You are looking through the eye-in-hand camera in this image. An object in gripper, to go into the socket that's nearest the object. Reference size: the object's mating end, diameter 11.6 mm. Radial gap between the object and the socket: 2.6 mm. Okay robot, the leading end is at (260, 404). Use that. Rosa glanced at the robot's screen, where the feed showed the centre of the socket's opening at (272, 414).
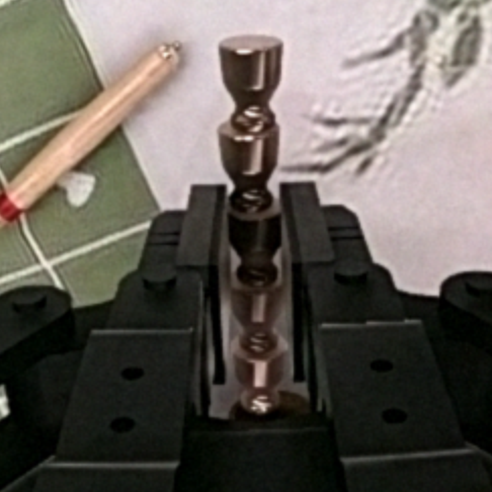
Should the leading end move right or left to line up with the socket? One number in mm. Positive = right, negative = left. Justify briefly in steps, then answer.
Leading end at (260, 404), socket at (272, 414)
Gap along the axis ≈ 5.5 mm
Pushed straight in, it lands at (262, 424)
Its miss has a component of 11.1 px left
Scale that way ≈ 4.5 px/mm
Offset = 11.1 / 4.5 = 2.5 mm
Answer: 2.5

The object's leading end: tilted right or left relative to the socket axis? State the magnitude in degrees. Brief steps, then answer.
Leading end at (260, 404)
50 mm back along its center line: (253, 194)
If it were straight, that would be at (249, 188)
The difference has a component of 3.0 px right
At about 5.24 px/mm, that's 3.0 / 5.24 = 0.6 mm
Its rear end leans asin(0.6 / 50) = 1° that way, so its leading end points left
Answer: left, 1°

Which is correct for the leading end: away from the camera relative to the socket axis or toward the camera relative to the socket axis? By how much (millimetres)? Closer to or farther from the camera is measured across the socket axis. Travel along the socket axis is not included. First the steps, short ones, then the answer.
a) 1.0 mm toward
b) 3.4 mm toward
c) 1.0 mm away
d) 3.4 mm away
Leading end at (260, 404), socket at (272, 414)
Gap along the axis ≈ 5.5 mm
Pushed straight in, it lands at (262, 424)
Its miss has a component of 8.9 px toward the camera
Scale that way ≈ 2.6 px/mm
Offset = 8.9 / 2.6 = 3.4 mm
Answer: b

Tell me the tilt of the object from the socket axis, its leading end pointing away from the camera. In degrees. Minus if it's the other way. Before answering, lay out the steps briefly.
If it were straight, the object would be seen about 55° from end-on
It's seen about 52° from end-on
Its rear end leans 55 - 52 = 3° toward the camera, so its leading end points away from the camera
Answer: 3

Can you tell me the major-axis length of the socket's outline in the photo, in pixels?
75 px

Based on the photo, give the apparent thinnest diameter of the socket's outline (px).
43 px

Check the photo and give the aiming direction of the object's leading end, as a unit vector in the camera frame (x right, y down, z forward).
[0.02, 0.94, 0.34]

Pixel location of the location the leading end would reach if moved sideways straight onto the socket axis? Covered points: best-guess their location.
(271, 394)

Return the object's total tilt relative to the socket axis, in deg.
3°
